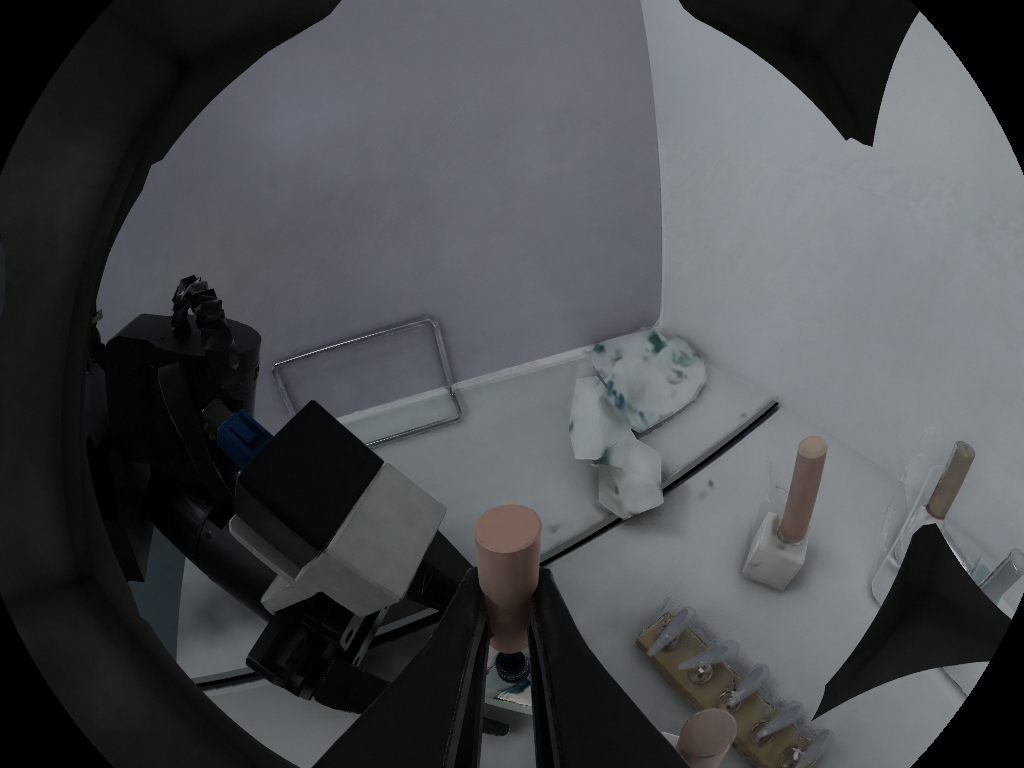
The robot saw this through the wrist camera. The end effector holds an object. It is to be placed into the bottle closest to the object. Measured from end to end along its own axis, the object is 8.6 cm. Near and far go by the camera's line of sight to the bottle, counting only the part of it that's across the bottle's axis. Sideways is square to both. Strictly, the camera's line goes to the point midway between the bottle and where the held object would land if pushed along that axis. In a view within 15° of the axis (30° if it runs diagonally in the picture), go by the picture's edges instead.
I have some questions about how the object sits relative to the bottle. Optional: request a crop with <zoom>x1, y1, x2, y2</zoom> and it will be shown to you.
<zoom>460, 610, 560, 710</zoom>
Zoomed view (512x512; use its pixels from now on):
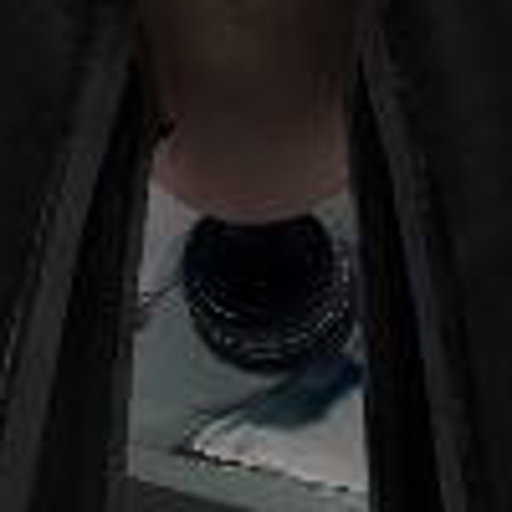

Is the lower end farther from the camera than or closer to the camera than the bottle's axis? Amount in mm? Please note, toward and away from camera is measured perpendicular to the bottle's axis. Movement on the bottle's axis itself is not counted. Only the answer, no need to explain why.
farther, 1.8 mm

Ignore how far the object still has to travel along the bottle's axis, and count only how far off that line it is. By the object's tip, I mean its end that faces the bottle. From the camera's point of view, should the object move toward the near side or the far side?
Toward the near side.

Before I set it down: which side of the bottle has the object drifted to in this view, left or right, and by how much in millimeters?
Right, 1.0 millimeters

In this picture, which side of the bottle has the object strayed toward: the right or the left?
It has strayed toward the right.

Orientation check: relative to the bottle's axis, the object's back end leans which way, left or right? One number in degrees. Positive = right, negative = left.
+6.0
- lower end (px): [255, 224]
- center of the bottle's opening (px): [256, 259]
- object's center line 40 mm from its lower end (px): [252, 24]
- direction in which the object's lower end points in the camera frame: [0.00, 0.85, 0.53]
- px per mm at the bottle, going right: 13.6
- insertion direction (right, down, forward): [0.11, 0.84, 0.53]
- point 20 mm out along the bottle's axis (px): [221, 181]
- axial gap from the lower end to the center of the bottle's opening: 2.8 mm
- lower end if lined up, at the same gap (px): [252, 249]
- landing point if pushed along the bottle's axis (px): [260, 234]
